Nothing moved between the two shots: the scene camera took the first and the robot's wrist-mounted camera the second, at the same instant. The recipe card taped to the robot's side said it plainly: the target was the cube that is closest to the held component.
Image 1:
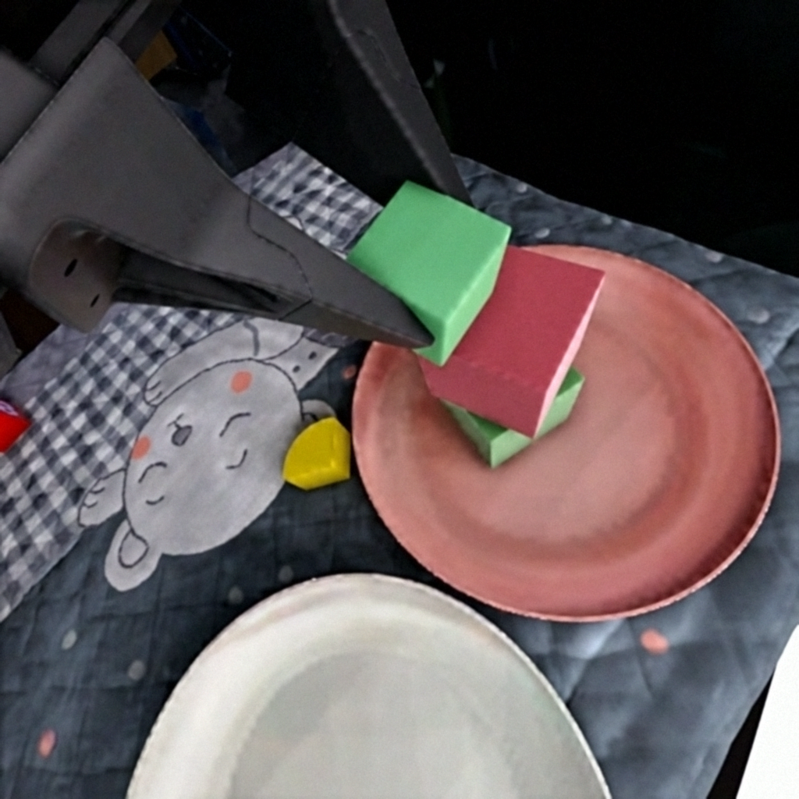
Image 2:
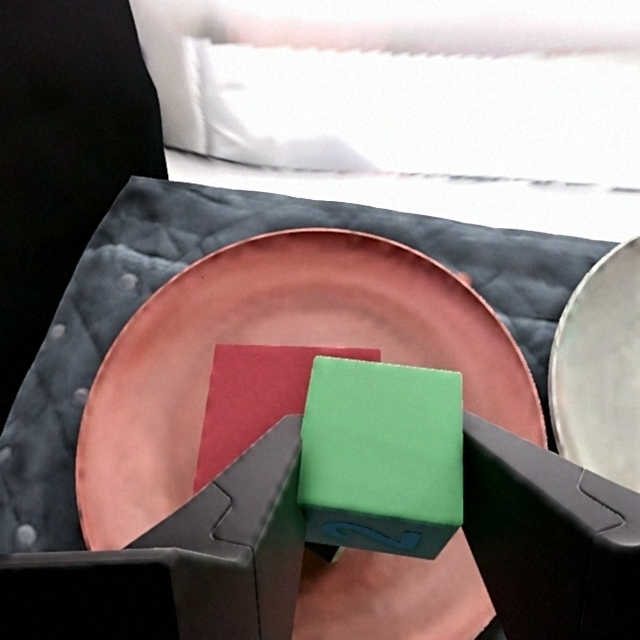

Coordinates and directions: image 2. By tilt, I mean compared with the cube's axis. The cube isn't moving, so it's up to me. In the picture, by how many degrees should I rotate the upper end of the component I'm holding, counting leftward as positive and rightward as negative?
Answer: 3.4°

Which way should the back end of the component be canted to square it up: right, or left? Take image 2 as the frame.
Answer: It should be canted left.

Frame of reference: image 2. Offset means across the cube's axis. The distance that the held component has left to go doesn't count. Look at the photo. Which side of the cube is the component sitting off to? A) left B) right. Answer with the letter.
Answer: B

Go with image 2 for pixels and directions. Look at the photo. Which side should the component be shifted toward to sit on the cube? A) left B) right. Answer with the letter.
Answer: A

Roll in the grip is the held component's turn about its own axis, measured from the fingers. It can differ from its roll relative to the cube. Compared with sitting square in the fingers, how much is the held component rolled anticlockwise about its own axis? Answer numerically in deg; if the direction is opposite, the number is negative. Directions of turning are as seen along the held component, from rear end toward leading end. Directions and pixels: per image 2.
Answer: -10.2

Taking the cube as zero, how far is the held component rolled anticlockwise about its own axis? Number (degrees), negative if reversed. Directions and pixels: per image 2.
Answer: -4.2

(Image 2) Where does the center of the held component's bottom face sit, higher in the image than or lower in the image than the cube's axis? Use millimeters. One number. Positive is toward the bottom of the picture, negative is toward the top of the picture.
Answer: 16.9

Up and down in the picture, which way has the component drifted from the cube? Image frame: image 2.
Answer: Down

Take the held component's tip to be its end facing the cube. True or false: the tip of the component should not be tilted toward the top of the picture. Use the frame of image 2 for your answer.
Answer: False

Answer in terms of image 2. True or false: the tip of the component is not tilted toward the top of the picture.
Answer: True

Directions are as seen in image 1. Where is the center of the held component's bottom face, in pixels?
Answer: [426, 305]

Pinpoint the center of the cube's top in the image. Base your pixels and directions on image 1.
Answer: [506, 304]

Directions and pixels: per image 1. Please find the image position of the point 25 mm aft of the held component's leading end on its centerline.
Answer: [426, 254]

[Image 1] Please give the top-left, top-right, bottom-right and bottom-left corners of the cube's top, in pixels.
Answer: [473, 234], [607, 269], [547, 391], [409, 337]

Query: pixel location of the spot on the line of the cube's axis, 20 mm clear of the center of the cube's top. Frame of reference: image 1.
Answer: [507, 263]

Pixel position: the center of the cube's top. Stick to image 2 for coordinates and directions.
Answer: [289, 429]

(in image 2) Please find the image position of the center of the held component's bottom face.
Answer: [372, 483]

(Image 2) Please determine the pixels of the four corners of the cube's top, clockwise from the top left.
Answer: [214, 342], [381, 347], [378, 532], [186, 519]

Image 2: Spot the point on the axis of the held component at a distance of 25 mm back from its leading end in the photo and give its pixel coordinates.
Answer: [380, 439]

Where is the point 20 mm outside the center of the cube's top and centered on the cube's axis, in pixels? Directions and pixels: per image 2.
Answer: [277, 411]

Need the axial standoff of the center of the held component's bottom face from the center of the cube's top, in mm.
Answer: 20.8 mm

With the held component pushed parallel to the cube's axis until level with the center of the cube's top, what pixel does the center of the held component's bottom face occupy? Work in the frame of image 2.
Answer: [371, 492]

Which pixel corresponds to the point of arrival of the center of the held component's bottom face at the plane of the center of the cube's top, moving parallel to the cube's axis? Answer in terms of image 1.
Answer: [435, 342]
